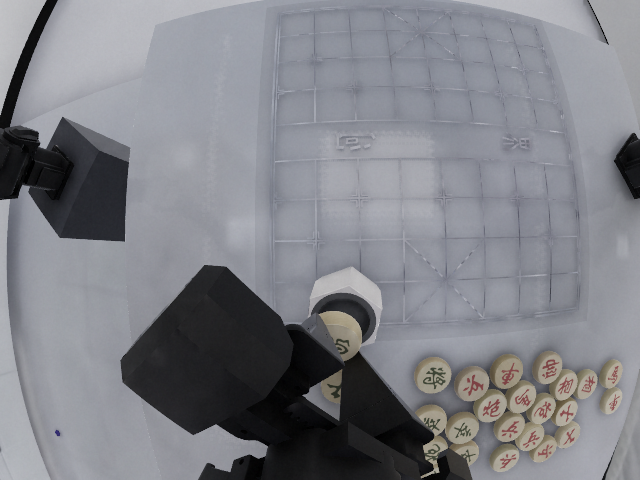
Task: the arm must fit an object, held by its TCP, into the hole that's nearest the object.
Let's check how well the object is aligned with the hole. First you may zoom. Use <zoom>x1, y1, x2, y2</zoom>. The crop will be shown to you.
<zoom>270, 250, 410, 390</zoom>
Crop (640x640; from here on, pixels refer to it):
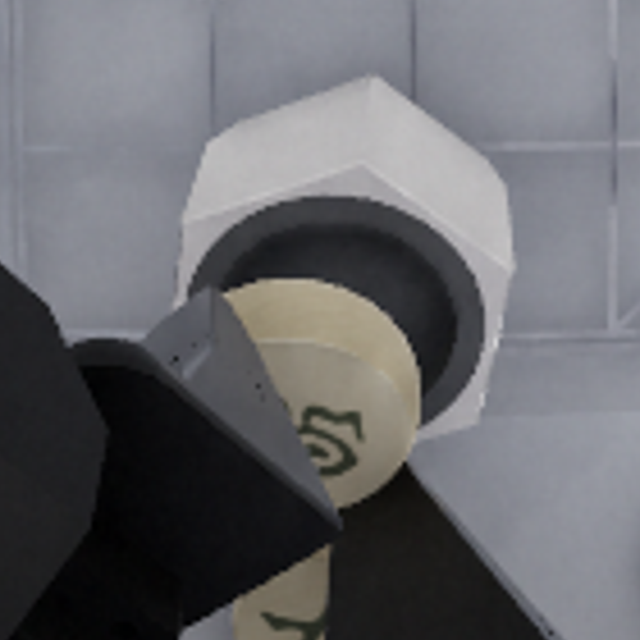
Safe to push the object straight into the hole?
No. Swing the object's tail end 2° left and 6° toward the camera, pivoting on its leading end. Shift the object 5.0 mm right and 2.3 mm away from the camera. Then guide it straight in.
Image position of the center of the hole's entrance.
(334, 328)
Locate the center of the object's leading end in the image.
(294, 370)
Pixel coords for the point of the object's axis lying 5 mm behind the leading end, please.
(292, 392)
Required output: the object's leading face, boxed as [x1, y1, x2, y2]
[174, 274, 414, 456]
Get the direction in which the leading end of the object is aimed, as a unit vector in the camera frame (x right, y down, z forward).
[0.10, -0.39, 0.91]
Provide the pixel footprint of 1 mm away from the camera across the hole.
5.4
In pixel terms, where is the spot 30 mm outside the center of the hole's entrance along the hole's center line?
(320, 443)
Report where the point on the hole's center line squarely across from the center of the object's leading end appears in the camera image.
(326, 387)
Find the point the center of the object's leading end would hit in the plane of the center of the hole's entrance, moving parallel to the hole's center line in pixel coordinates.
(303, 312)
